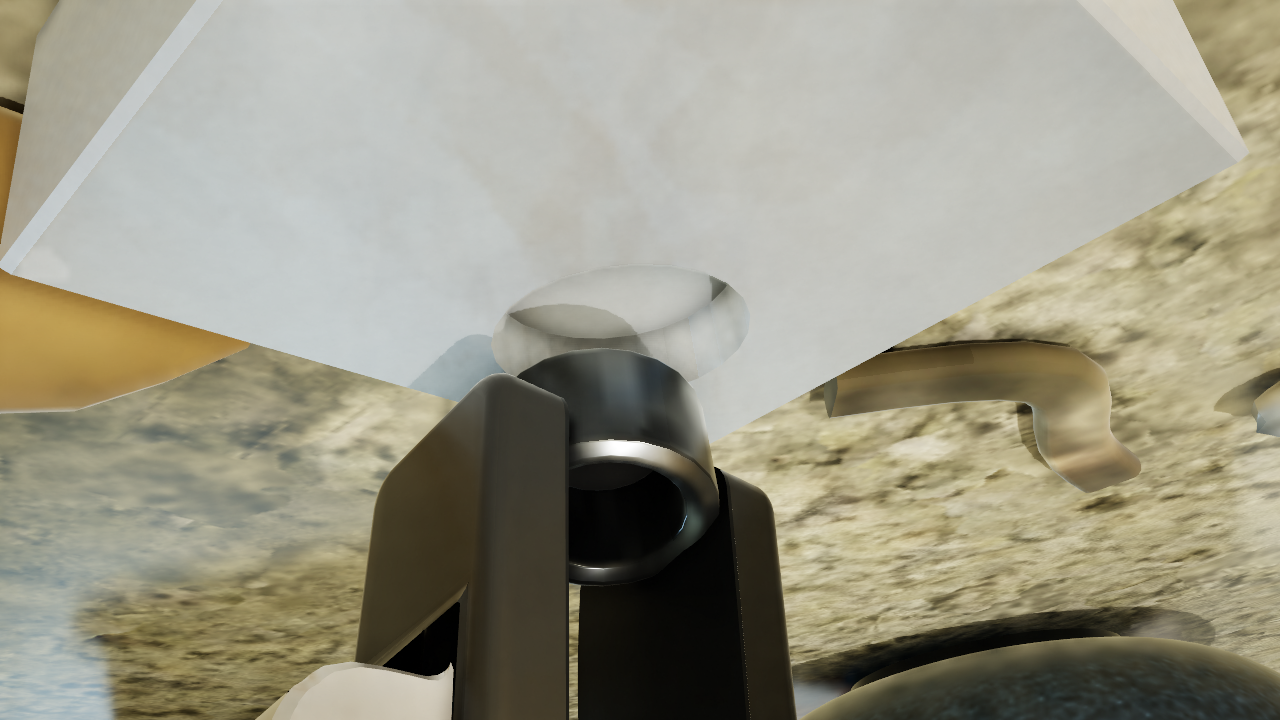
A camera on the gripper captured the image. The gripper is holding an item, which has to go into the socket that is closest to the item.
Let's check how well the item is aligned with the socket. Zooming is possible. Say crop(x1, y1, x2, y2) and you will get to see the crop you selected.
crop(330, 70, 880, 620)
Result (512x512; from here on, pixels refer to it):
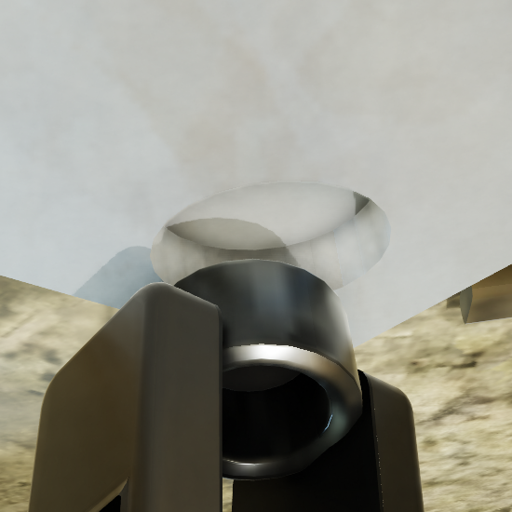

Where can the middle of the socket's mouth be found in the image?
[272, 249]

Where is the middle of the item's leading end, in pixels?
[248, 329]

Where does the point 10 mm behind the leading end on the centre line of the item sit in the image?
[256, 406]

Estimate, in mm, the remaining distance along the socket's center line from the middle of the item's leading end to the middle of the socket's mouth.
5 mm

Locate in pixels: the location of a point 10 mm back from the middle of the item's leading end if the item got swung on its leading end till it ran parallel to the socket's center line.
[260, 421]

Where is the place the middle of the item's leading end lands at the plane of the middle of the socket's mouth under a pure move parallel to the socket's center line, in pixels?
[243, 281]

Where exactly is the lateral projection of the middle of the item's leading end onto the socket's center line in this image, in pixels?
[279, 298]

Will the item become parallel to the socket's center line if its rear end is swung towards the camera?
No

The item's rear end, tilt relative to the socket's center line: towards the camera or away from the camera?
Towards

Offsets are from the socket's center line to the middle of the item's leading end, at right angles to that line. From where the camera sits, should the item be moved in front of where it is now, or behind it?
in front
